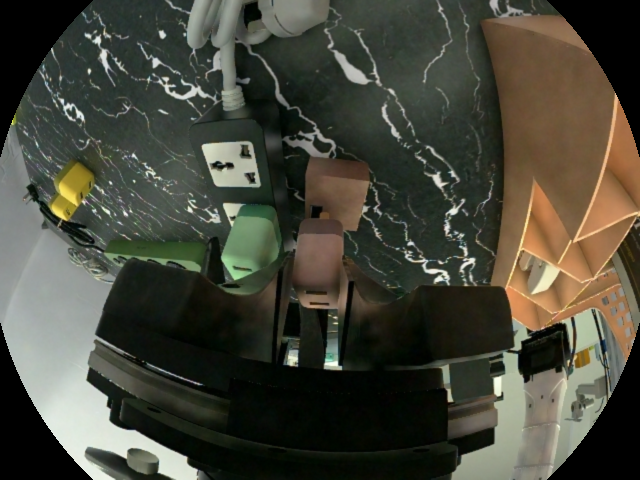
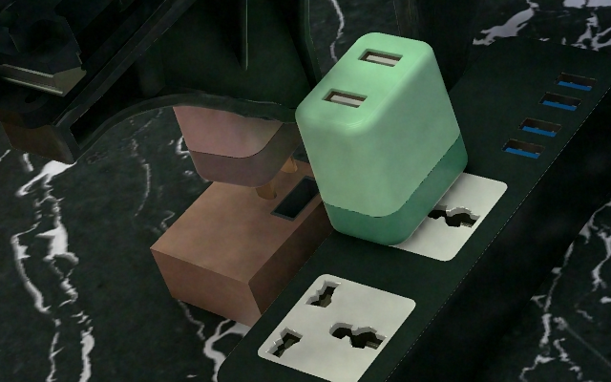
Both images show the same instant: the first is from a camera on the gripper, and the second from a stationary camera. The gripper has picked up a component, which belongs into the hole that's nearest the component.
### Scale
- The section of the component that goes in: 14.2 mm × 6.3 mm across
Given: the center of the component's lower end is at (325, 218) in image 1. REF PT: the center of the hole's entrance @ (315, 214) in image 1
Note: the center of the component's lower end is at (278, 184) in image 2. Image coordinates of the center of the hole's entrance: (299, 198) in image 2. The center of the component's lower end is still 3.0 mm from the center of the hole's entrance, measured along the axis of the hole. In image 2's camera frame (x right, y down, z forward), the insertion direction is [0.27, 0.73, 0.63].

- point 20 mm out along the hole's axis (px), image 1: (312, 235)
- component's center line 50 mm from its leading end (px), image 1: (319, 281)
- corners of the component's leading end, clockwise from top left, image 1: (320, 212), (329, 212), (330, 224), (321, 224)
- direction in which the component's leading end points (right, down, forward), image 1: [0.09, -0.81, 0.58]
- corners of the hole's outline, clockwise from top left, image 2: (304, 178), (325, 184), (293, 218), (273, 211)
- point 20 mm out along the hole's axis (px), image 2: (280, 148)
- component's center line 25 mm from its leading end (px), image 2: (255, 121)
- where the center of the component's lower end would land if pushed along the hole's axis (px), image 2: (281, 191)
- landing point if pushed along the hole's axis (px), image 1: (325, 215)
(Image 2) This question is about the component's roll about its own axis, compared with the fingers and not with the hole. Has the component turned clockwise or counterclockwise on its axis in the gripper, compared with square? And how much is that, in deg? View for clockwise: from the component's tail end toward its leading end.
counterclockwise, 6 degrees
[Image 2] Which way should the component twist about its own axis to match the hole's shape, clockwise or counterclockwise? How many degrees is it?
clockwise, 8 degrees
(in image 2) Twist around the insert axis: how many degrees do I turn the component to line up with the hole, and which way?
8°, clockwise
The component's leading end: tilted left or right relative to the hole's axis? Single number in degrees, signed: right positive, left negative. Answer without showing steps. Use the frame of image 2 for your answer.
-1
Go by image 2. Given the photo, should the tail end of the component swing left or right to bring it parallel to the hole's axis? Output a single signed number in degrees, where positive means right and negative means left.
-1
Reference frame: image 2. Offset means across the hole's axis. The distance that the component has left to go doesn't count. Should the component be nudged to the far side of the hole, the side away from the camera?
No
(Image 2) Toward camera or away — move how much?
5.9 mm toward the camera.
